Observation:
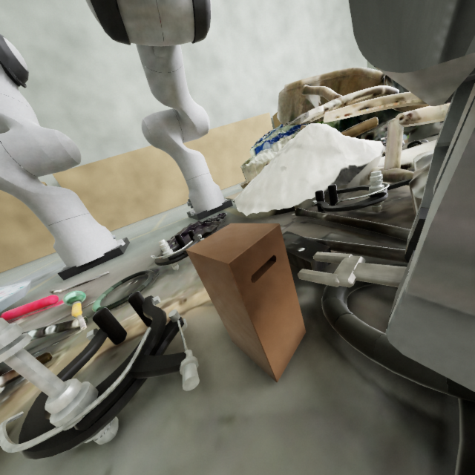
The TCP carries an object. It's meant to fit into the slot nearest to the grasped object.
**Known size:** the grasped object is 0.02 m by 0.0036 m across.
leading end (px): (307, 264)
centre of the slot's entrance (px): (264, 268)
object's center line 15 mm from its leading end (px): (345, 269)
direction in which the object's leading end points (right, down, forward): [-0.61, 0.01, 0.79]
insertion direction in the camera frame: [-0.65, -0.07, 0.76]
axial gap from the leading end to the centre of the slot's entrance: 17.9 mm
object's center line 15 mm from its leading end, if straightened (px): (345, 272)
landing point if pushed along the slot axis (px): (274, 257)
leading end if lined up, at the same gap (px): (297, 277)
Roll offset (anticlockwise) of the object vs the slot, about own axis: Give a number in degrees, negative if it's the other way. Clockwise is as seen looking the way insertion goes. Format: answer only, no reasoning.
-2.8
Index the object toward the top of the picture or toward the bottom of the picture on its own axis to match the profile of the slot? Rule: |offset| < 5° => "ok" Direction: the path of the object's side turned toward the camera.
ok
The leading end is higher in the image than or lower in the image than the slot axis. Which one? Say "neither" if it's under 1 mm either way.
higher
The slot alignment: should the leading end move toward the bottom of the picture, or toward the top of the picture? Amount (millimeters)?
6.5 mm down
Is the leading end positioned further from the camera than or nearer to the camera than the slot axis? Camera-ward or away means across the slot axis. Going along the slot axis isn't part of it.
further
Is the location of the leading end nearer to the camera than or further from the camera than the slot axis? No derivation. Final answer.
further
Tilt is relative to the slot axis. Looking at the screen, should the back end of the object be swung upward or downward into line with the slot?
downward
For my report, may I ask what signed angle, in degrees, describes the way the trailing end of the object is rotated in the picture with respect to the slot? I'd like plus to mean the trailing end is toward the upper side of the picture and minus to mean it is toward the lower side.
+3.8°
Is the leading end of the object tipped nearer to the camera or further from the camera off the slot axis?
further
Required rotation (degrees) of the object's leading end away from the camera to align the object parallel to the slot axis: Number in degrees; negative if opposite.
-3.7
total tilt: 5.3°
